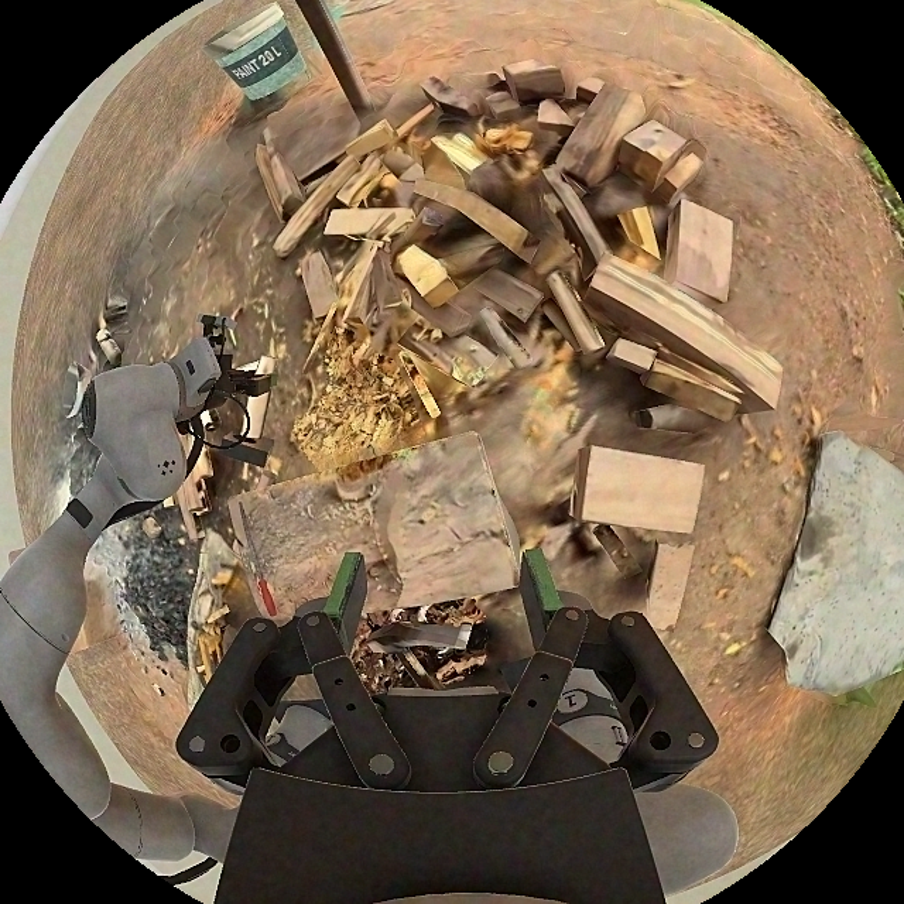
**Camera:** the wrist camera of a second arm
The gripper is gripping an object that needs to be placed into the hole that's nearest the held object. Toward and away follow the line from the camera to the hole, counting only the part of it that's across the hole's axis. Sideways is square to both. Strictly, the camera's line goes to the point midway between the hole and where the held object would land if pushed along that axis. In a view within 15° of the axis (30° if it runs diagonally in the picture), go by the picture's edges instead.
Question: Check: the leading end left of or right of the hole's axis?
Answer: right
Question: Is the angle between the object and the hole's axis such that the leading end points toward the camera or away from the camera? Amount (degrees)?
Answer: 4° toward
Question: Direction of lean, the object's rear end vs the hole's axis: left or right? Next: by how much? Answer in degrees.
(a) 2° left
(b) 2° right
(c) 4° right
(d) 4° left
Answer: d
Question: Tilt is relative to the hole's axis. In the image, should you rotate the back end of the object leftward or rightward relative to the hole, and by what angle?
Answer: Rightward, 4°
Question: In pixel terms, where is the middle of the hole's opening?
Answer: (244, 439)
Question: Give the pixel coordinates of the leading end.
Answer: (250, 436)
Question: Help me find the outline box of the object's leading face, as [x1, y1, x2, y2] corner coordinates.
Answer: [239, 433, 261, 439]
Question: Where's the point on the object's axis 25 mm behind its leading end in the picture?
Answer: (253, 423)
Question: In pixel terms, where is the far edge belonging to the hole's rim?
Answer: (245, 436)
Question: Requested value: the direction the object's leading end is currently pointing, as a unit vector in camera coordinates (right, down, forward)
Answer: [-0.24, 0.97, 0.05]
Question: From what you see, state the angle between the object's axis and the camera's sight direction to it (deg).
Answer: 82
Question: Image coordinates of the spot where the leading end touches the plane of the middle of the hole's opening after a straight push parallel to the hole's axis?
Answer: (249, 441)
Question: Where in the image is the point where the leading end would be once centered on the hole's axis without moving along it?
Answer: (246, 433)
